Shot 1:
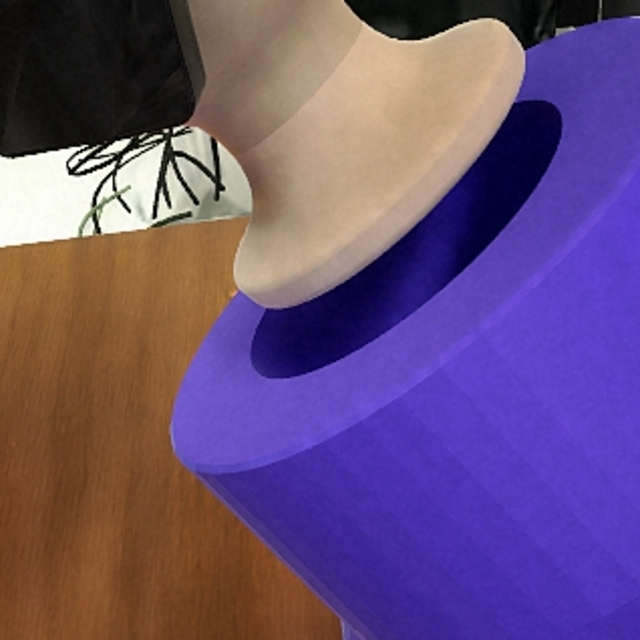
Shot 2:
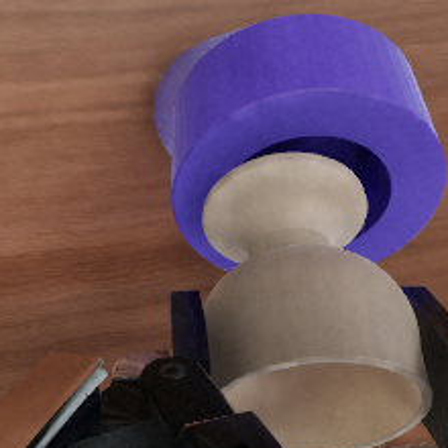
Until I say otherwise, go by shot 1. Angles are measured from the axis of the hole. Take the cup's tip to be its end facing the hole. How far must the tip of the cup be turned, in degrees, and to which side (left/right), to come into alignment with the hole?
3 degrees, left
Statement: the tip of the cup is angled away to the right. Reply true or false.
true
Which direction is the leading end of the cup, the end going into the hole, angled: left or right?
right
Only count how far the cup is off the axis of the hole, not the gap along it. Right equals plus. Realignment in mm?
-3 mm
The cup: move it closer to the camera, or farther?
Closer
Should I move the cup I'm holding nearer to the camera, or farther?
I should move it nearer.
